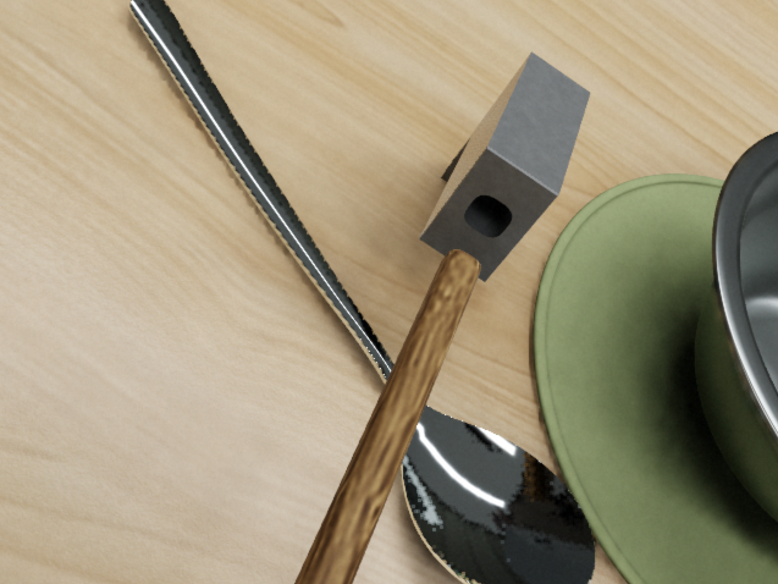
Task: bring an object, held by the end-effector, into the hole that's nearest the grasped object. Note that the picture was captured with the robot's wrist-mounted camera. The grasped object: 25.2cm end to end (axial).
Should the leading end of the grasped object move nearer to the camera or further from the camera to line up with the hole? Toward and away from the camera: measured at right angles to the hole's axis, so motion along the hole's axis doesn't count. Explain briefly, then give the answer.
Leading end at [461, 265], hole at [488, 216]
Gap along the axis ≈ 25.7 mm
Pushed straight in, it lands at [489, 198]
Its miss has a component of 17.1 px nearer to the camera
Scale that way ≈ 3.94 px/mm
Offset = 17.1 / 3.94 = 4.3 mm
Answer: Further
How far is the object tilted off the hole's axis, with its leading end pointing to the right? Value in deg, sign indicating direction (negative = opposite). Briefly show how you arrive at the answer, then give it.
Leading end at [461, 265]
50 mm back along its center line: [381, 449]
If it were straight, that would be at [382, 451]
The difference has a component of 1.9 px to the left
At about 6.7 px/mm, that's 1.9 / 6.7 = 0.3 mm
Its tail end leans asin(0.3 / 50) = 0° that way
Answer: 0
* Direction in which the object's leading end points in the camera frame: [0.27, -0.57, 0.77]
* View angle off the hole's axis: 34 deg
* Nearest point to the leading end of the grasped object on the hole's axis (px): [459, 284]
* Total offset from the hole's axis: 4.5 mm
